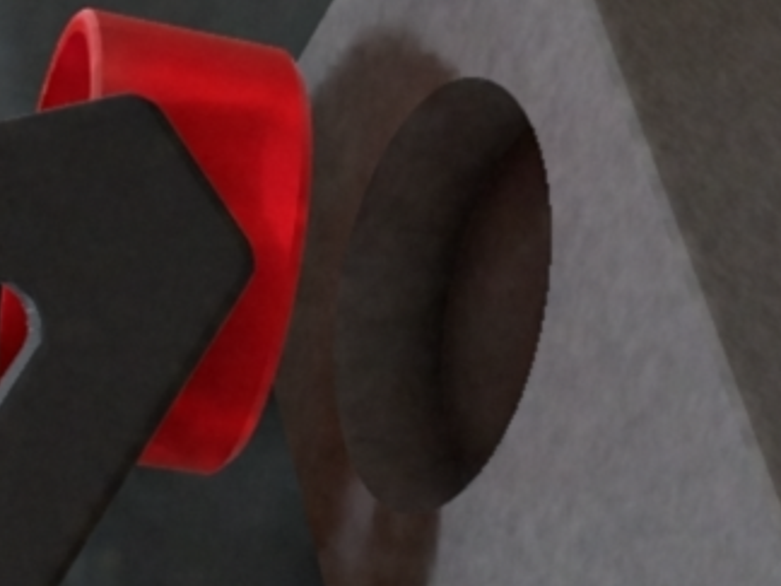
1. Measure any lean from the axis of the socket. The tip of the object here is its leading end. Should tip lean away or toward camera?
away

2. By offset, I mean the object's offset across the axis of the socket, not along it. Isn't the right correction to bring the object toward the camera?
Yes

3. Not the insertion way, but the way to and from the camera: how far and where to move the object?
4.6 mm closer to the camera
